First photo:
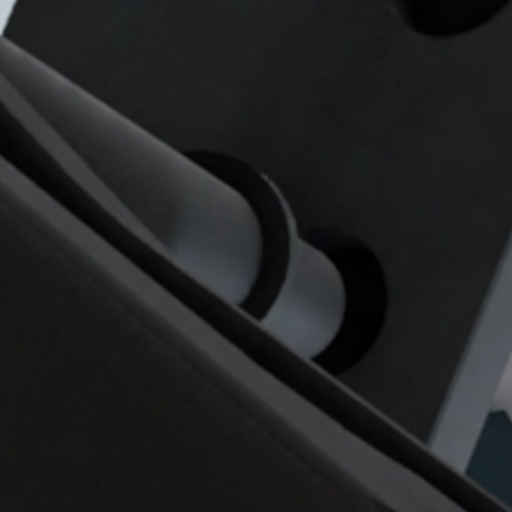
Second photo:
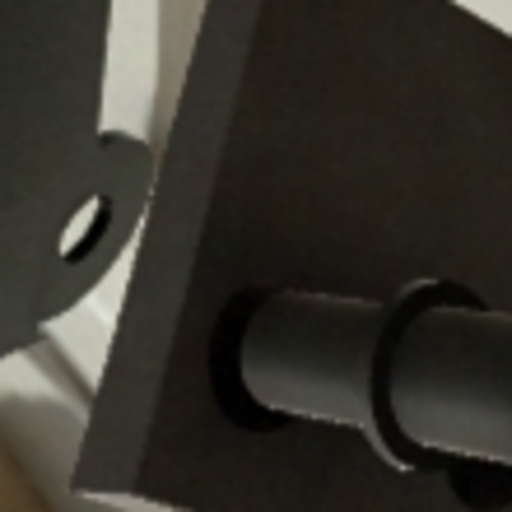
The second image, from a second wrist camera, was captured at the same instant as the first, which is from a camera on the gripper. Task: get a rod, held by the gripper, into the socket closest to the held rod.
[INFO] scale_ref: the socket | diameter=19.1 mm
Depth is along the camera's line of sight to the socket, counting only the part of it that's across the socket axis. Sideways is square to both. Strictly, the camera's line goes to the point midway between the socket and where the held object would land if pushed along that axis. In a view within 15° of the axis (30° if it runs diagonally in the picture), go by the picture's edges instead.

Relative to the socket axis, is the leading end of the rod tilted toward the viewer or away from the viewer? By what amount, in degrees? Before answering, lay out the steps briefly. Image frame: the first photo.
If it were straight, the rod would be seen about 29° from end-on
It's seen about 22° from end-on
Its tail end leans 29 - 22 = 7° toward the viewer, so its leading end points away from the viewer
Final answer: away, 7°
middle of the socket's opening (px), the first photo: (314, 303)
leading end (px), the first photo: (286, 303)
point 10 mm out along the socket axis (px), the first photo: (278, 284)
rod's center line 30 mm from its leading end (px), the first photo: (188, 252)
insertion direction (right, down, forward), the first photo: [0.39, 0.21, 0.90]
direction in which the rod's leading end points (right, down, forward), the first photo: [0.29, 0.16, 0.94]
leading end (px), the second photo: (285, 349)
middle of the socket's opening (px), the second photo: (264, 355)
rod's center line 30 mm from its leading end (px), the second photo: (441, 375)
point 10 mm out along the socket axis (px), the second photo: (314, 354)
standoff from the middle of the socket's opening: 5.8 mm
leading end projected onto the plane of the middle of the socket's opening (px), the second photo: (257, 349)
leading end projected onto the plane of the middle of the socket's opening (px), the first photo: (306, 314)

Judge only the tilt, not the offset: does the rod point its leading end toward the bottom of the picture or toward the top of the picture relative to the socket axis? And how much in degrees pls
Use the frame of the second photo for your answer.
up, 7°

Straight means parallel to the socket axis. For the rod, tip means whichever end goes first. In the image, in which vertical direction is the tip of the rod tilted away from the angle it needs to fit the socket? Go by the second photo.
Up
